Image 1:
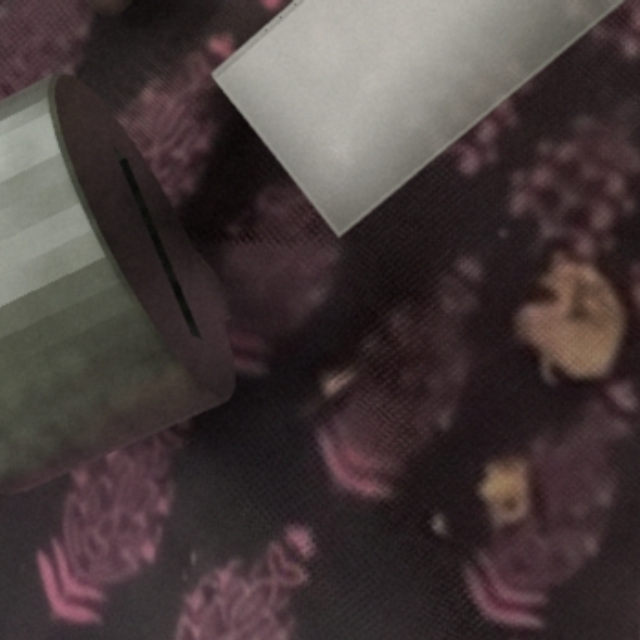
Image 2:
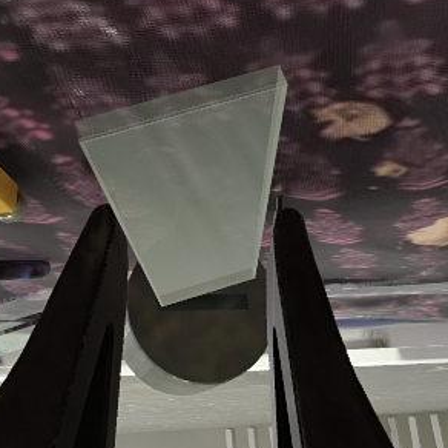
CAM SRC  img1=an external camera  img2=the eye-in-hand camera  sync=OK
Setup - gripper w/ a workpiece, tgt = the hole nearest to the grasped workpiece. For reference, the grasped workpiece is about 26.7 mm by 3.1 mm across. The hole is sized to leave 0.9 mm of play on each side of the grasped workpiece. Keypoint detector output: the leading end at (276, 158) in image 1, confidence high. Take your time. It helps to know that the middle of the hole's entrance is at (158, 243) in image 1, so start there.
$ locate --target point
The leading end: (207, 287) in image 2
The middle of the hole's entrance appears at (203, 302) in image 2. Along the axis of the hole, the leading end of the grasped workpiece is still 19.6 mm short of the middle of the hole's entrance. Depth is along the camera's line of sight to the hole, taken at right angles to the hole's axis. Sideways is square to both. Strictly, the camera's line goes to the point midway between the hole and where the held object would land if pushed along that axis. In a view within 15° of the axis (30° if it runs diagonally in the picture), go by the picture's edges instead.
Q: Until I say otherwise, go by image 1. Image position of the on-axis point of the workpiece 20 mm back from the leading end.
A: (393, 59)
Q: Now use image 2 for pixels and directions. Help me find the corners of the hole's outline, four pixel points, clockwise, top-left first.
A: (156, 295), (247, 293), (248, 309), (157, 311)
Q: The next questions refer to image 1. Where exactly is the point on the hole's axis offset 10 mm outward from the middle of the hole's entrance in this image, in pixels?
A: (223, 212)
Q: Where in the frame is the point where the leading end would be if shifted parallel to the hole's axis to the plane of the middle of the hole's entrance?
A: (147, 220)
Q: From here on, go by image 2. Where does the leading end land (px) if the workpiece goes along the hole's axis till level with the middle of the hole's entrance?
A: (192, 303)
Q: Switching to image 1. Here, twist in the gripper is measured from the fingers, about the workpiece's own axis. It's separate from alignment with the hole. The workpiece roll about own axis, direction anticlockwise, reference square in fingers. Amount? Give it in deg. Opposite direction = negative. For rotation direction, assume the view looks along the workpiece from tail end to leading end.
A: 17
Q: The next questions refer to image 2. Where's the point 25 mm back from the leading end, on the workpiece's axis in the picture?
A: (203, 264)
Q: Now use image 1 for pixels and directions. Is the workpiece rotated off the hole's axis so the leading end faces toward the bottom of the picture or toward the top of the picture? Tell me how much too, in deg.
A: Down, 14 deg
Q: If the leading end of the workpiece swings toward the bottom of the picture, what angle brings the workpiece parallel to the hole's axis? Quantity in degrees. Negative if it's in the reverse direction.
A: -14
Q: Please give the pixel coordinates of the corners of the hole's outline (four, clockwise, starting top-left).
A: (112, 144), (126, 157), (202, 340), (191, 335)
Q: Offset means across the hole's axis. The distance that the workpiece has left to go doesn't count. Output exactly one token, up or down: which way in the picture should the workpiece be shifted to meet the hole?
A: down
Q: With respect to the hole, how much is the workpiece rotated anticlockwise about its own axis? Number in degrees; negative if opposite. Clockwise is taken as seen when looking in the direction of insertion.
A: 13
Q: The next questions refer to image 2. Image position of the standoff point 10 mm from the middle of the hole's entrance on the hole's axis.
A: (211, 294)
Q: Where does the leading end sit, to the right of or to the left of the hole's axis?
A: Left
